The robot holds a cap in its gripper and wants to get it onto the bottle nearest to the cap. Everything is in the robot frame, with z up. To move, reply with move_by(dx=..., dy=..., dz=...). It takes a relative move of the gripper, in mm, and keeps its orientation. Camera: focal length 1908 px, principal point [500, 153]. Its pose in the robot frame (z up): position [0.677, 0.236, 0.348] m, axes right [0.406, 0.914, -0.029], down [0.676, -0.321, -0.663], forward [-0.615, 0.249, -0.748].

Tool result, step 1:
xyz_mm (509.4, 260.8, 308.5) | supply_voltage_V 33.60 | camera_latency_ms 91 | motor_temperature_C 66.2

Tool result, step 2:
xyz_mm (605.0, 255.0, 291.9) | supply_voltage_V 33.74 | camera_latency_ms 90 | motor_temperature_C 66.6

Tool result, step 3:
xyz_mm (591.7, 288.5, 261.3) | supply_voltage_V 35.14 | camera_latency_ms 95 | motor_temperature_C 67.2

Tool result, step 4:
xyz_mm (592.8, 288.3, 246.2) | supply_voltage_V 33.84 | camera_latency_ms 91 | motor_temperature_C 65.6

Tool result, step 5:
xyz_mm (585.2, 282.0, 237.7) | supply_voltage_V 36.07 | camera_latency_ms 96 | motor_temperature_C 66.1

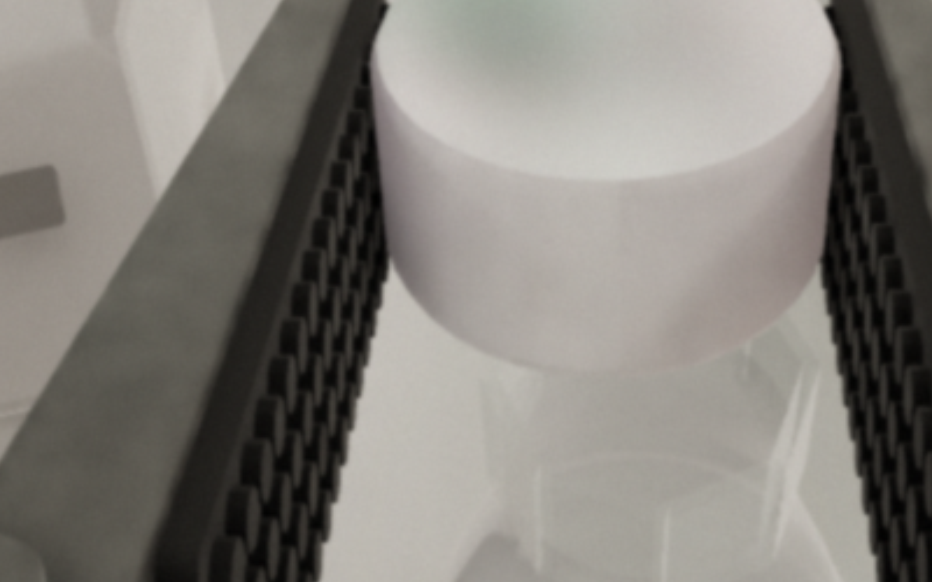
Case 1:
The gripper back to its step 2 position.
move_by(dx=19.8, dy=-27.0, dz=54.2)
